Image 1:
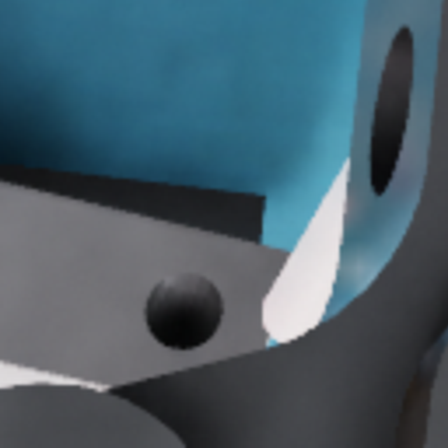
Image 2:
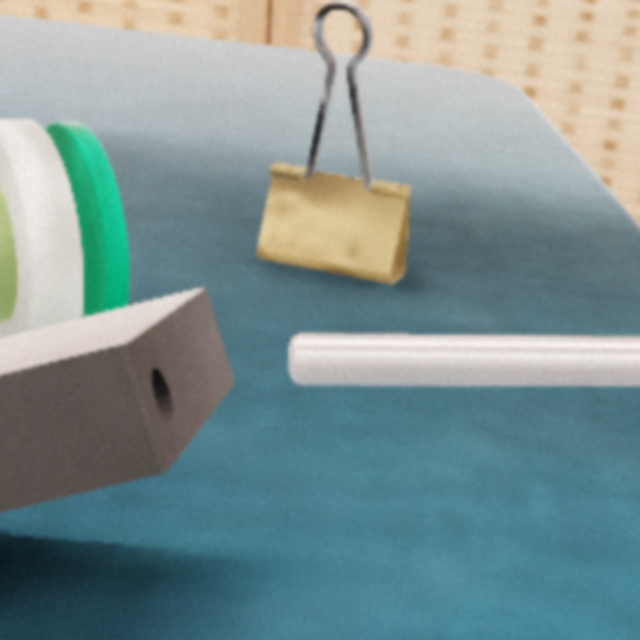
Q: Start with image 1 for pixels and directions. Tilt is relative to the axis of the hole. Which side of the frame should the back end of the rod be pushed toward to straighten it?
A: Left

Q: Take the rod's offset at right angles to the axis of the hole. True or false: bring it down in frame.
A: False

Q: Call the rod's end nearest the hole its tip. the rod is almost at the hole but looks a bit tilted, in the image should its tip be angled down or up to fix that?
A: its tip should be angled up.

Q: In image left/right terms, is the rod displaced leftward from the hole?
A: No

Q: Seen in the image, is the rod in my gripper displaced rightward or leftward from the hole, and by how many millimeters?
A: Rightward, 6.5 mm

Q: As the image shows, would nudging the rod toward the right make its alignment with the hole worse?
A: Yes
